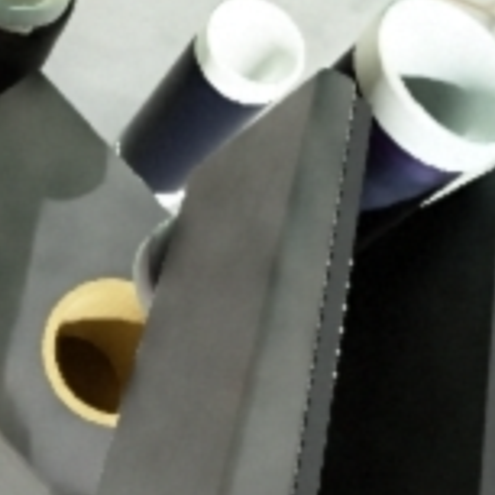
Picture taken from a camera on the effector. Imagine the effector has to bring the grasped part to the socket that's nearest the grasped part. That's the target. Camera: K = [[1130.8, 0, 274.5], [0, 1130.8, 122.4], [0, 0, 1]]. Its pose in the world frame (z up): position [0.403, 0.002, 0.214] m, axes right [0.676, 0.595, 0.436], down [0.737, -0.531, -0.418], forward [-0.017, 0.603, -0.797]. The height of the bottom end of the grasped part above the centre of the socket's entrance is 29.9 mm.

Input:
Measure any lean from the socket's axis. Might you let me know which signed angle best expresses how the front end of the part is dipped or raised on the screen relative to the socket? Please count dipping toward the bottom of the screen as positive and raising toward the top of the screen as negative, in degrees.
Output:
+6.7°
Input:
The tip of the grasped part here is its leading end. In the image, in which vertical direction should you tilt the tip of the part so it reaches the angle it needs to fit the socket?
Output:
Up
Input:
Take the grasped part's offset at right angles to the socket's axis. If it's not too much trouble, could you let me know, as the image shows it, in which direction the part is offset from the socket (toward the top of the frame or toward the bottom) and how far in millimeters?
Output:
Toward the top of the frame, 1 mm
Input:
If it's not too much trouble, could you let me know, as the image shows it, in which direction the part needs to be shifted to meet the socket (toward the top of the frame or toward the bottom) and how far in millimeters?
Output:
Toward the bottom of the frame, 1 mm
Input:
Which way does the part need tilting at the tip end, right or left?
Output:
Right
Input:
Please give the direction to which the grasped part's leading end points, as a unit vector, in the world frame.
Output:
[0.01, -0.15, -0.99]
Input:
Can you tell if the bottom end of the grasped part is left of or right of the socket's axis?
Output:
right
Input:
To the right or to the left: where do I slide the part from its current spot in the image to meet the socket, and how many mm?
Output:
To the left, 1 mm
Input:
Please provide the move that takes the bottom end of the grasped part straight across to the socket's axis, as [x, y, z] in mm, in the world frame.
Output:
[-0.2, -1.7, 0.0]
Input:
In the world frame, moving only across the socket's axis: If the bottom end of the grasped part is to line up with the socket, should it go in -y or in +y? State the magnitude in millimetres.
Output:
-y, 2 mm
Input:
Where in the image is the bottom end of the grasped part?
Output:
[195, 288]
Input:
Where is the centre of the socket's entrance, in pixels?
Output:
[116, 350]
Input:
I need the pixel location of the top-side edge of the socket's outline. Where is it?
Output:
[120, 289]
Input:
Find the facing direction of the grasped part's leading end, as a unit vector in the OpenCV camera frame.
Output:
[-0.52, 0.50, 0.70]
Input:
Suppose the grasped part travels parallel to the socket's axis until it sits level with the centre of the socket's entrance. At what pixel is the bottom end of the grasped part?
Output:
[124, 344]
